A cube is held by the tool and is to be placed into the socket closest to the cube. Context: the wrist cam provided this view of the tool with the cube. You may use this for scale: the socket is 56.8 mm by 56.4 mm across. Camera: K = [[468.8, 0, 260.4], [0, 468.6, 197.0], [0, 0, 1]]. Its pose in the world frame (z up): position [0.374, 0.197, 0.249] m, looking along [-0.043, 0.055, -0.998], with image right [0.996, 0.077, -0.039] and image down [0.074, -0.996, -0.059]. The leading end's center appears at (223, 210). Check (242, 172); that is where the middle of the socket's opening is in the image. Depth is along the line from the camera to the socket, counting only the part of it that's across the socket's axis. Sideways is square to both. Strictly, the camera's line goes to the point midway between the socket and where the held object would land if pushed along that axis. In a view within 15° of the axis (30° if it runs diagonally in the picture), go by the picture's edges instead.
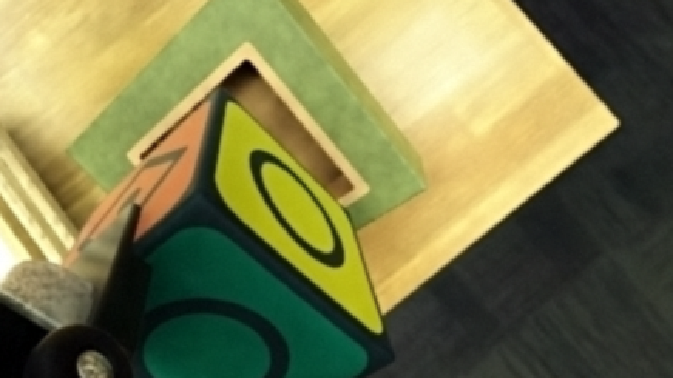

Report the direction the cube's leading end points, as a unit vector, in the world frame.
[-0.09, 0.55, -0.83]
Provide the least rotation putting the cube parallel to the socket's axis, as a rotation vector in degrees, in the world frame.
[-2, -11, -7]
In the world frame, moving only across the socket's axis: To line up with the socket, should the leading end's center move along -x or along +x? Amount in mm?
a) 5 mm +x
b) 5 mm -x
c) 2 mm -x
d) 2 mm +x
c
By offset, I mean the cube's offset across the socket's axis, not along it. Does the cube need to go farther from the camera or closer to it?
Farther from the camera, by 3 mm.
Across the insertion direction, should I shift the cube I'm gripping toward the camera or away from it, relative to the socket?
I should shift it away from the camera.
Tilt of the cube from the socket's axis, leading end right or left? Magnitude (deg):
Left, 13 degrees
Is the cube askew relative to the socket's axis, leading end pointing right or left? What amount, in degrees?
Left, 13 degrees
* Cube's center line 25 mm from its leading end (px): (217, 264)
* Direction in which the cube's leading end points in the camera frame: [-0.01, -0.51, 0.86]
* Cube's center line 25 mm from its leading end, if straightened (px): (194, 258)
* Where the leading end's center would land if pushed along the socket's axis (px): (249, 167)
